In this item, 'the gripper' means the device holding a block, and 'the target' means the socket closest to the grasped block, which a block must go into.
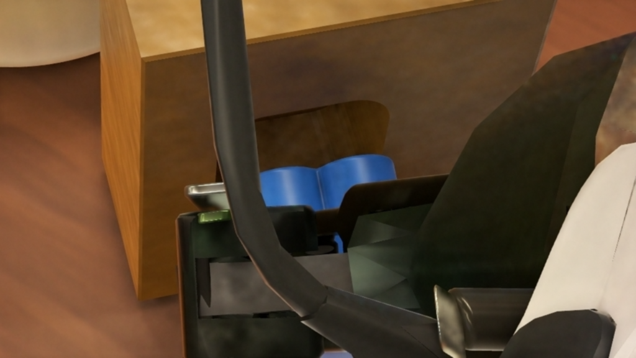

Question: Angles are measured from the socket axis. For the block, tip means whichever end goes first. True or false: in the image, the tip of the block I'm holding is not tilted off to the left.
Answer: True
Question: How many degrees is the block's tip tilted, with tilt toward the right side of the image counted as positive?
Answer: 6°
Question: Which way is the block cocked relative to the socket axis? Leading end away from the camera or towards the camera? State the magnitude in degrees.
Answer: towards, 11°
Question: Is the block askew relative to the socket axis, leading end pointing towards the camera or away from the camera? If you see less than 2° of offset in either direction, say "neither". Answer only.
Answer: towards
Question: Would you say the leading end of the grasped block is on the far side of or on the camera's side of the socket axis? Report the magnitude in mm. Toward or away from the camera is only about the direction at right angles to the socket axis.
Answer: camera's side, 1.8 mm
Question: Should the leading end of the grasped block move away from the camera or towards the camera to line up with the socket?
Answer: away
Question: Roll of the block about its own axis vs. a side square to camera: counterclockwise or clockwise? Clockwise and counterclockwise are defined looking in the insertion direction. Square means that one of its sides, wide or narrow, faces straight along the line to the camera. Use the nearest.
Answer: clockwise
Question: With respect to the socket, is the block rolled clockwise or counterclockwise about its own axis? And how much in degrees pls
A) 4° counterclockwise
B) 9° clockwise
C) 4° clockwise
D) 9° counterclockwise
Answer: A
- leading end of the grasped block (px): (313, 185)
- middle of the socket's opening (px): (301, 157)
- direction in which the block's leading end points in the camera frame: [-0.18, -0.94, 0.30]
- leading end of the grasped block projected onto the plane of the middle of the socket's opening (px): (303, 152)
